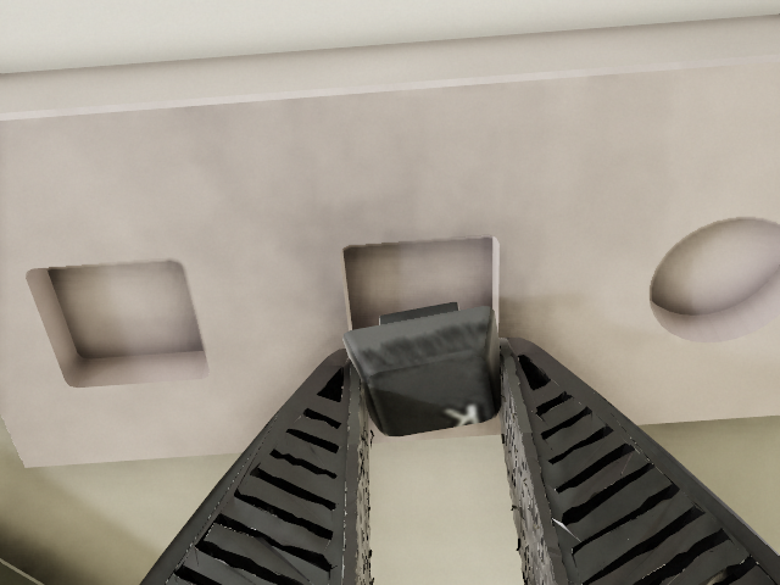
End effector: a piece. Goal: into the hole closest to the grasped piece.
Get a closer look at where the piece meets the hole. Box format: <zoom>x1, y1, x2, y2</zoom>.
<zoom>230, 150, 540, 460</zoom>
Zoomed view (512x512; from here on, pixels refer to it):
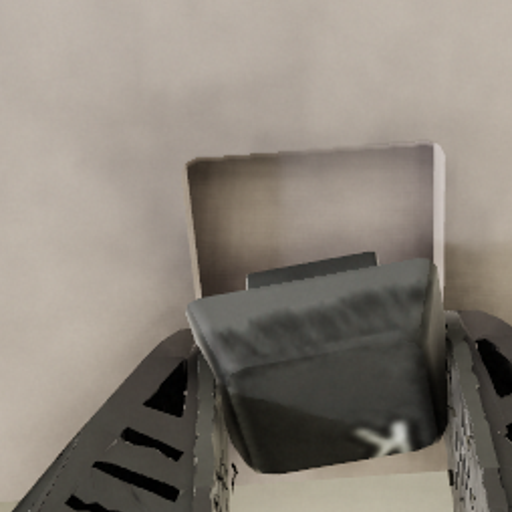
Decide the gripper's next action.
Swing the piece's back end 9 degrees closer to the camera, pivoting on its leading end. Turn it 8 degrees clockwise, as seen from its back end. Move the piece 2.0 mm closer to the camera. Then push it straight in.
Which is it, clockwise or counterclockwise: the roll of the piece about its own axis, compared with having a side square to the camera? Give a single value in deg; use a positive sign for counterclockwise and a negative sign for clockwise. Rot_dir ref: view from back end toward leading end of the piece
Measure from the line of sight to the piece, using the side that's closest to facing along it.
5
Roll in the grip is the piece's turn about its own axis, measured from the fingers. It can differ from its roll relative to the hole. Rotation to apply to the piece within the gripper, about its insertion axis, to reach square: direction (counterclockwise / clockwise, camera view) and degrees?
clockwise, 8°
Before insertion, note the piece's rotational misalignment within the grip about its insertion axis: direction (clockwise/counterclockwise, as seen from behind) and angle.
Counterclockwise, 8°
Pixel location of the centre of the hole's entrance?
(317, 256)
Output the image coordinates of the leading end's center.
(321, 306)
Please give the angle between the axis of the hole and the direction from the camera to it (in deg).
37 degrees
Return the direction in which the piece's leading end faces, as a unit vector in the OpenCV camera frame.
[-0.07, -0.70, 0.71]
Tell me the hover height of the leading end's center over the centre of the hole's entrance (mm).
3.7 mm
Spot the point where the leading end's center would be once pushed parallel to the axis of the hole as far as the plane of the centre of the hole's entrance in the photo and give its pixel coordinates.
(318, 276)
